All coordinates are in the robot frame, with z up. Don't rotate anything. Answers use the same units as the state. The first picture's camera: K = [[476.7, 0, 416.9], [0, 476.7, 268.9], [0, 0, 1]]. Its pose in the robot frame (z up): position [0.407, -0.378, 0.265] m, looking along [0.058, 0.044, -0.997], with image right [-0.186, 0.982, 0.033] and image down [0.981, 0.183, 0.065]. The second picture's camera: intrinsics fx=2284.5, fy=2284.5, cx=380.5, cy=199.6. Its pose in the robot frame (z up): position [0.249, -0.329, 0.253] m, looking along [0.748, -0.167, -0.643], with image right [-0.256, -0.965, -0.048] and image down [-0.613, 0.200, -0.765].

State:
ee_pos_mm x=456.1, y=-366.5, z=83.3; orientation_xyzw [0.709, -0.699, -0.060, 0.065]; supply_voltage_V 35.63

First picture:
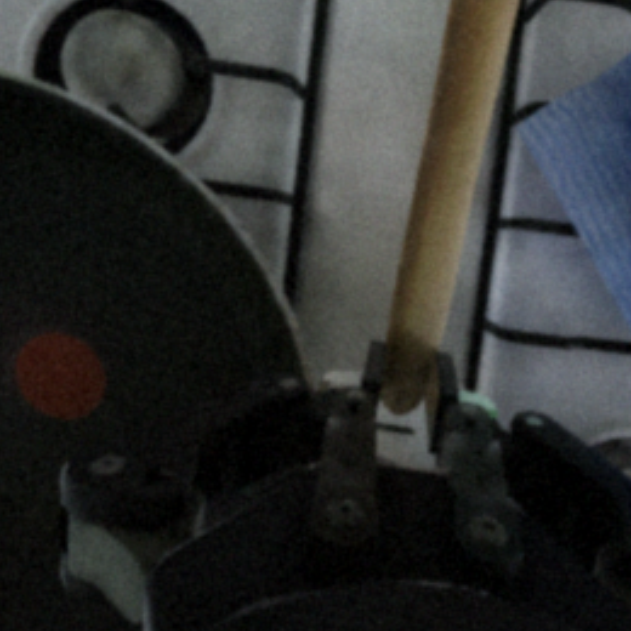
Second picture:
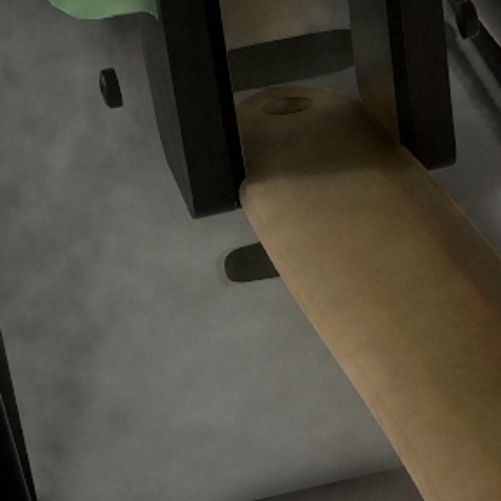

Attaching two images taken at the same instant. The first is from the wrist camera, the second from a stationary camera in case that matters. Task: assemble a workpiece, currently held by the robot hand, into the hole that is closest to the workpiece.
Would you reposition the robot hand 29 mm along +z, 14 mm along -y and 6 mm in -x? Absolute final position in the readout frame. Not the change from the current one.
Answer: x=450.1, y=-380.5, z=112.3

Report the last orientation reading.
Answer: [0.709, -0.699, -0.060, 0.065]
